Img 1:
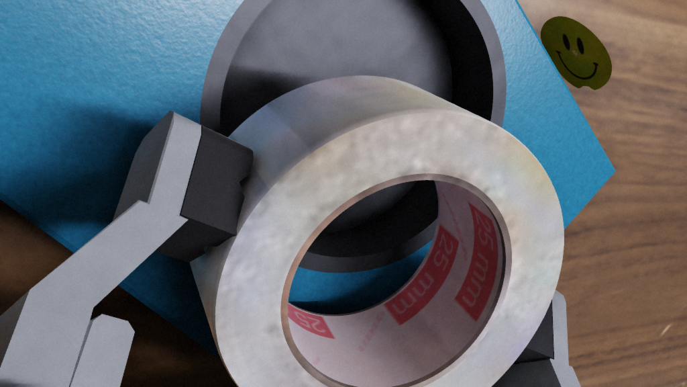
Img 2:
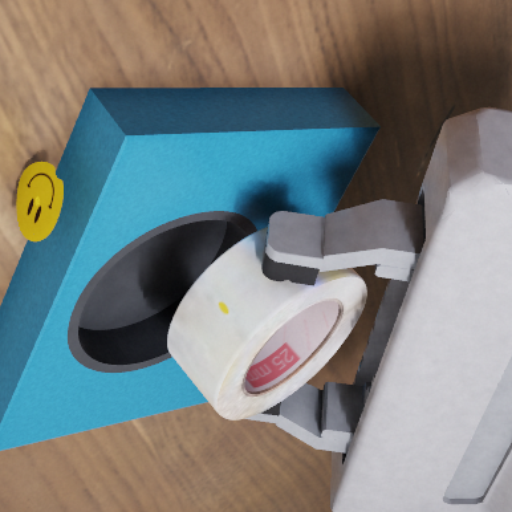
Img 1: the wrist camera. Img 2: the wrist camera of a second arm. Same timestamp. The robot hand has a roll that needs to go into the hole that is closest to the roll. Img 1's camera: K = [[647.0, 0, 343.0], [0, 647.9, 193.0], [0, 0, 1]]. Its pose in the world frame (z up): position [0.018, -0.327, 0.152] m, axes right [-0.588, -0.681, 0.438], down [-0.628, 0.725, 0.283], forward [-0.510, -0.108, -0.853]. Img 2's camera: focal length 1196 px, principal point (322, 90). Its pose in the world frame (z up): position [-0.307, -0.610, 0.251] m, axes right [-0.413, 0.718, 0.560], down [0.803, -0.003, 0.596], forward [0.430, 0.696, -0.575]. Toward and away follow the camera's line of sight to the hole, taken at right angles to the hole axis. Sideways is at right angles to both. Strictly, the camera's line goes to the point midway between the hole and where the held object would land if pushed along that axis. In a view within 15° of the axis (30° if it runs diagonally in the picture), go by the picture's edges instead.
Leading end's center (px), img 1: (347, 224)
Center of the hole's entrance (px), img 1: (369, 114)
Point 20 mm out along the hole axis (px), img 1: (417, 132)
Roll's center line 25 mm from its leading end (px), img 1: (395, 280)
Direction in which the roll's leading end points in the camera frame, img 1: [-0.34, -0.36, 0.87]
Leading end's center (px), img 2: (242, 292)
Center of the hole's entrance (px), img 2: (167, 295)
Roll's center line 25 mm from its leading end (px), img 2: (286, 342)
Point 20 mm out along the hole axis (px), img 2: (195, 336)
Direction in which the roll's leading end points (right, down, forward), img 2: [-0.64, -0.60, 0.48]
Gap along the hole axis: 11.2 mm
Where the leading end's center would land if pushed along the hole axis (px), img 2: (225, 270)
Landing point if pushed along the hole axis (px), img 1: (325, 208)
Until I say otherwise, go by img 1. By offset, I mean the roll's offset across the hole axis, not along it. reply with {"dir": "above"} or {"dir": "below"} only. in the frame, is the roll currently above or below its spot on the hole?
{"dir": "below"}
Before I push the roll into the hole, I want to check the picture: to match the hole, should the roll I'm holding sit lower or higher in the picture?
higher
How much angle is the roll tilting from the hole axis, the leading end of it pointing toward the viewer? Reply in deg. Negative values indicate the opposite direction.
-3
